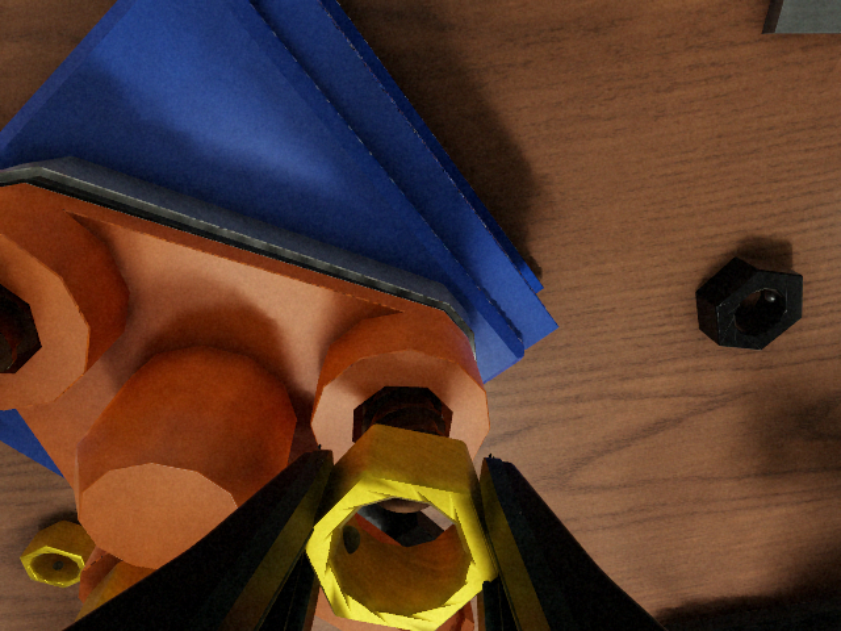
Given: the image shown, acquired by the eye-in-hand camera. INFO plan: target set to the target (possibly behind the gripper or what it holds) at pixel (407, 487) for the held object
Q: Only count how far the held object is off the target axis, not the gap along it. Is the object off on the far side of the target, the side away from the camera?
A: No

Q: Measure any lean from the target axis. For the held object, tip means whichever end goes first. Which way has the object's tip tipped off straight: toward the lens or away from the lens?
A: Away from the lens, by 12°.

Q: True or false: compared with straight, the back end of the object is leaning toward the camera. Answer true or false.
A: true

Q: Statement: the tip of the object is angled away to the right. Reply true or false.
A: true

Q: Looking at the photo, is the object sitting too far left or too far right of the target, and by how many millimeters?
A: Too far left, 0.7 mm

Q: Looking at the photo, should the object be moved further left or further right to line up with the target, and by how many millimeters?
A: Further right, 0.7 mm
